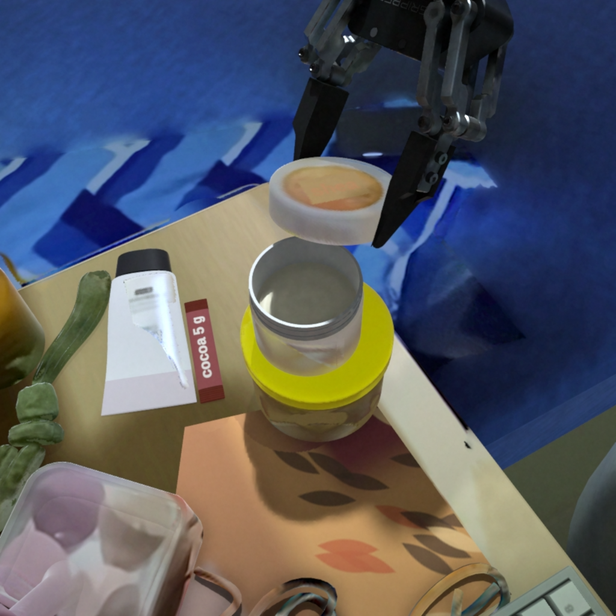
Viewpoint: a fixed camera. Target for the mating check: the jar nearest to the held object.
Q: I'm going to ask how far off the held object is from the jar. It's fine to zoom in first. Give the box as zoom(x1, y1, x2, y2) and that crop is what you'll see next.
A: zoom(160, 70, 430, 340)
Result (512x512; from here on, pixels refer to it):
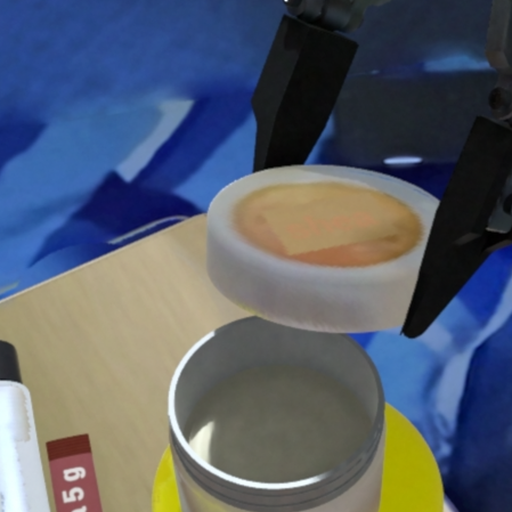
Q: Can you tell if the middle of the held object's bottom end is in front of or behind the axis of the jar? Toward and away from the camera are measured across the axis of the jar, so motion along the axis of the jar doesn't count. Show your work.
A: Lower end at [328, 268], jar at [275, 396]
Gap along the axis ≈ 25.4 mm
Pushed straight on, it lands at [328, 325]
Its miss has a component of 70.4 px away from the viewer
Scale that way ≈ 2.73 px/mm
Offset = 70.4 / 2.73 = 25.8 mm
=> Behind
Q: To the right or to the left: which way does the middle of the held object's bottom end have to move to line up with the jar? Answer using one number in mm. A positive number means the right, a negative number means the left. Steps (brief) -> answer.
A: Lower end at [328, 268], jar at [275, 396]
Gap along the axis ≈ 25.4 mm
Pushed straight on, it lands at [328, 325]
Its miss has a component of 53.4 px to the right
Scale that way ≈ 3.43 px/mm
Offset = 53.4 / 3.43 = 15.6 mm
=> -15.6
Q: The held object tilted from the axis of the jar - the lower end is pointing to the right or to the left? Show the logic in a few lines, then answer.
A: Lower end at [328, 268]
10 mm back along its center line: [331, 236]
If it were straight, that would be at [329, 243]
The difference has a component of 3.2 px to the right
At about 3.64 px/mm, that's 3.2 / 3.64 = 0.9 mm
Its top leans asin(0.9 / 10) = 5° that way, so its lower end points to the left
=> Left
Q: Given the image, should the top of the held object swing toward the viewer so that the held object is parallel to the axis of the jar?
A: Yes
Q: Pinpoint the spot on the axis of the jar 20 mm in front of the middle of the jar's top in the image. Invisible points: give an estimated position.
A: [273, 354]
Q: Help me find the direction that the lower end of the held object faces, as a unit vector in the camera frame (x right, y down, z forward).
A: [-0.06, 0.80, 0.60]
